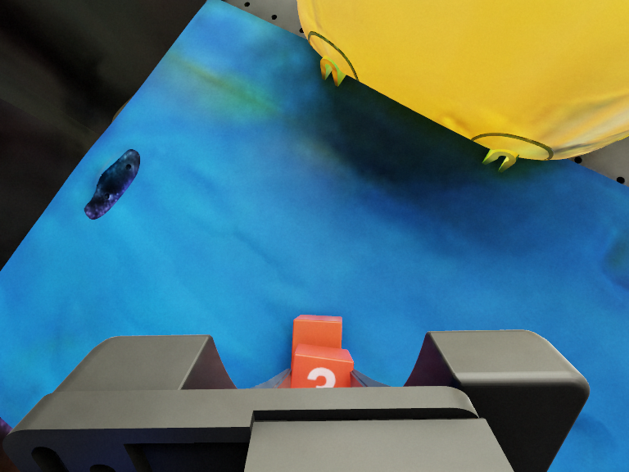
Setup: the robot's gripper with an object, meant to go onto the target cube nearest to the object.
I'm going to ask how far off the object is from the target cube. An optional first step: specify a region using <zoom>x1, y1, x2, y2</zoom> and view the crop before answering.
<zoom>180, 262, 390, 472</zoom>
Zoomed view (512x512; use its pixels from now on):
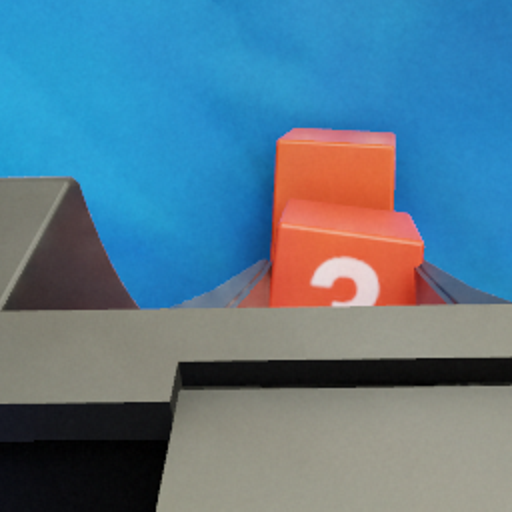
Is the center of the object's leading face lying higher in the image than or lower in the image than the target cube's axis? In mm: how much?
Lower, 14 mm
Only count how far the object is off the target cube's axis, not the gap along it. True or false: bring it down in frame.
False
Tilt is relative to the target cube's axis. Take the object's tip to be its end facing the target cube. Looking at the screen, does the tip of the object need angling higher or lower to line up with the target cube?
Higher
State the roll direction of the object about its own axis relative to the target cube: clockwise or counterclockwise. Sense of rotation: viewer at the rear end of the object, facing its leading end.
Clockwise
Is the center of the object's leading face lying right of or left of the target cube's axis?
Right
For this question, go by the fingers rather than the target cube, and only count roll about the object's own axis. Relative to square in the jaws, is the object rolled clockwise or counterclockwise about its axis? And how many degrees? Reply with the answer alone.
Clockwise, 7.8°
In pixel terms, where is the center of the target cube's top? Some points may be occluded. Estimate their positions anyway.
(332, 205)
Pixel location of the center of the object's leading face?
(342, 270)
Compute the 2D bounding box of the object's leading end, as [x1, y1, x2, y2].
[271, 197, 410, 347]
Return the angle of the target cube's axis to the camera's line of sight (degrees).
12.4°
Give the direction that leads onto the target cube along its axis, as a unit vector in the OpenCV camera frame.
[0.09, 0.17, 0.98]
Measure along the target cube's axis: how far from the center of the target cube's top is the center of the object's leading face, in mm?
Unclear from nearly end-on: about 0 to 5 mm. A look from the side would help.
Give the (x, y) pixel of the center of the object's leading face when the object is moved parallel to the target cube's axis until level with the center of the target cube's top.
(342, 268)
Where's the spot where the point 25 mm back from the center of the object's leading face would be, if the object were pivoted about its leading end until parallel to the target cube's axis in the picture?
(332, 308)
